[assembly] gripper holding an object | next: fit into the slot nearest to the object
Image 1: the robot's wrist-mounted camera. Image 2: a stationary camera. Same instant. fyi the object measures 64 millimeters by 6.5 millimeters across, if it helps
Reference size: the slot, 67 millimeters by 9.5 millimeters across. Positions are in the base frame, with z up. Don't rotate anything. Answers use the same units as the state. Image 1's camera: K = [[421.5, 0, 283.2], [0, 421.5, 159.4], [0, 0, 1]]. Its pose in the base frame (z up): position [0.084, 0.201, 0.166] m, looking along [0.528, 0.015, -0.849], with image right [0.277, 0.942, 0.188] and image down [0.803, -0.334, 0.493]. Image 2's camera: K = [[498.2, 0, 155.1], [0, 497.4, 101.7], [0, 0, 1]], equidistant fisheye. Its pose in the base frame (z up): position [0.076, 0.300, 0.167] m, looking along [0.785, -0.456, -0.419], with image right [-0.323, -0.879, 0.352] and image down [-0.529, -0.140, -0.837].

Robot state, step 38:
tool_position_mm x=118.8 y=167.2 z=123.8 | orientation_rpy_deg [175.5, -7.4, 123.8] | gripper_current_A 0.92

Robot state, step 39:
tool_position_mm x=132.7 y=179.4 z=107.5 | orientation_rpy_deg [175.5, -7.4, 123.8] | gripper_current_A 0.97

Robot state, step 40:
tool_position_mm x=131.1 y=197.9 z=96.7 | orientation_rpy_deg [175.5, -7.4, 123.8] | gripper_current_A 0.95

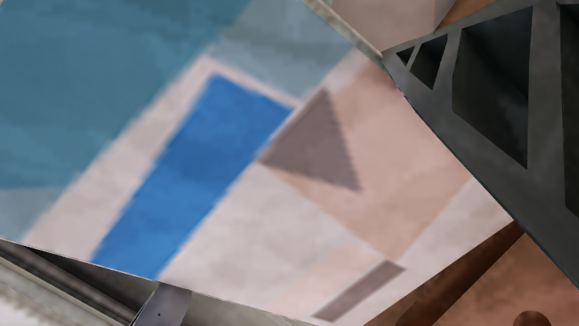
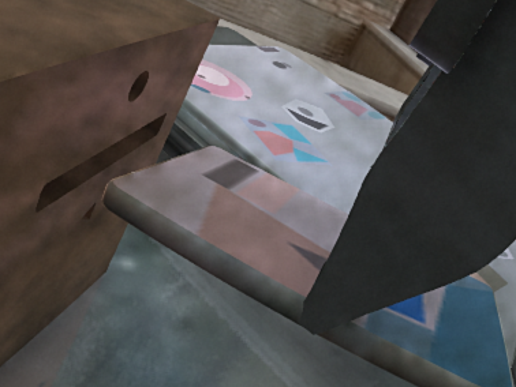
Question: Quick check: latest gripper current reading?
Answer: 0.95 A
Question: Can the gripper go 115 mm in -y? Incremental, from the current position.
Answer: x=0.0 y=-115.0 z=0.0
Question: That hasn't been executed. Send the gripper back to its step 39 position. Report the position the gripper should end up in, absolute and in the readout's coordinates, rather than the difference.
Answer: x=132.7 y=179.4 z=107.5
